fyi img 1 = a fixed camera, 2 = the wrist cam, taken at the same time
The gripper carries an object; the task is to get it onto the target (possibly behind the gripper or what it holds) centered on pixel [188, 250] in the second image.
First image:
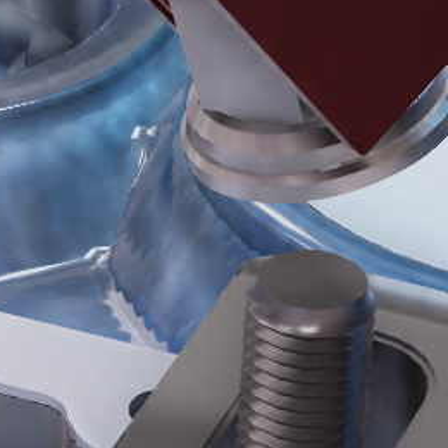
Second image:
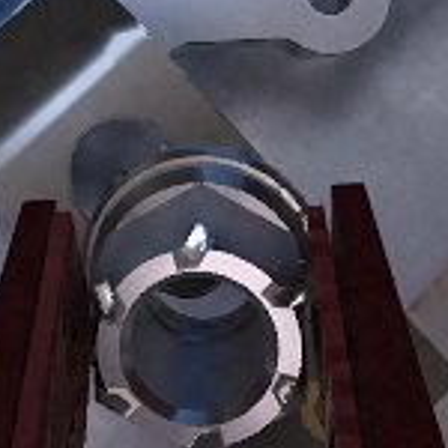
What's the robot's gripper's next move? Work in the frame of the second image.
Swing the object's back end 7° right and 16° up in the image, pivoting on its leading end. Then slide it straight on.
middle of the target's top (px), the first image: [312, 279]
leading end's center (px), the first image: [325, 119]
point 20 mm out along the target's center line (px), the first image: [323, 128]
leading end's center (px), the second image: [203, 262]
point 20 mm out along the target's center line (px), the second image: [201, 262]
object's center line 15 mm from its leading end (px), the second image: [200, 310]
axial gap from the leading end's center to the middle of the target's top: 21 mm
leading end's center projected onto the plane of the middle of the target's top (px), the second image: [189, 249]
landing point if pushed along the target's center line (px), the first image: [313, 279]
